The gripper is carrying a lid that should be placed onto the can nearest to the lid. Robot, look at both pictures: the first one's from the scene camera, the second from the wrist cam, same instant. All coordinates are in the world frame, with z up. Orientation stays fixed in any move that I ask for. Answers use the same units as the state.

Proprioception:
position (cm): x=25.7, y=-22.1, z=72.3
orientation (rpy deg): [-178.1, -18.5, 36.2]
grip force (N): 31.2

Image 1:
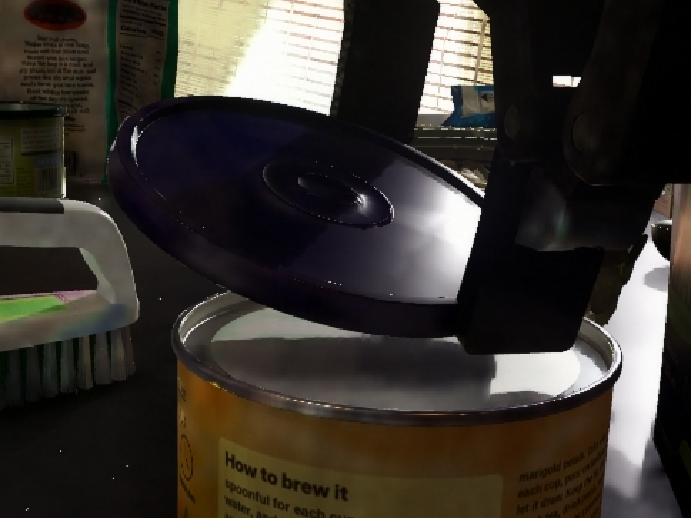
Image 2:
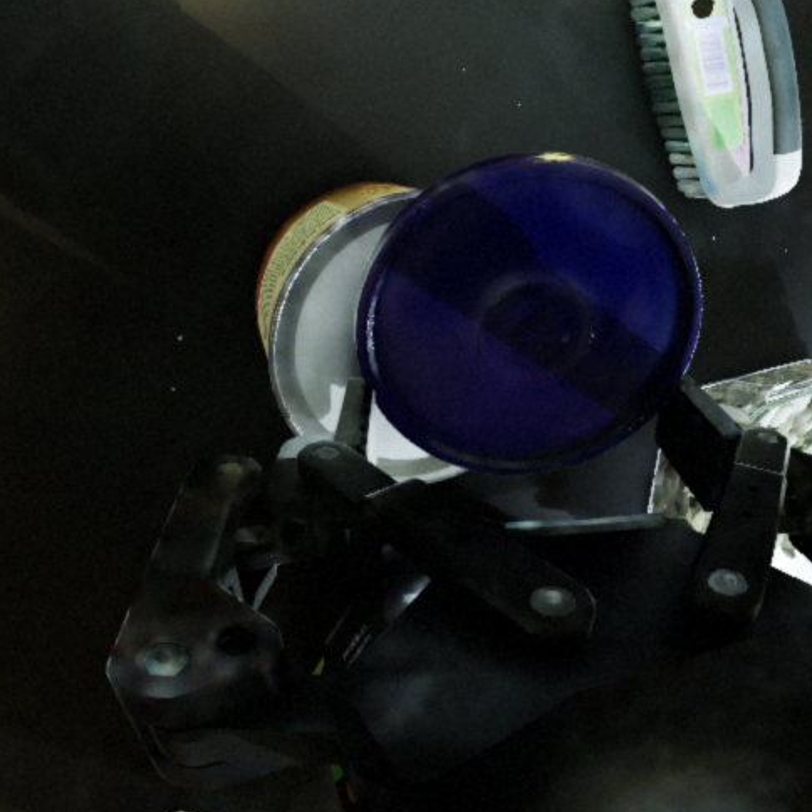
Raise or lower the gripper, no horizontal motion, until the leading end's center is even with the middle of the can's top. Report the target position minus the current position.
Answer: x=0.0, y=0.0, z=-1.9
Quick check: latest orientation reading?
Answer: [-178.1, -18.5, 36.2]
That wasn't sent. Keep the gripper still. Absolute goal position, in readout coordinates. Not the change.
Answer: x=25.7, y=-22.1, z=72.3
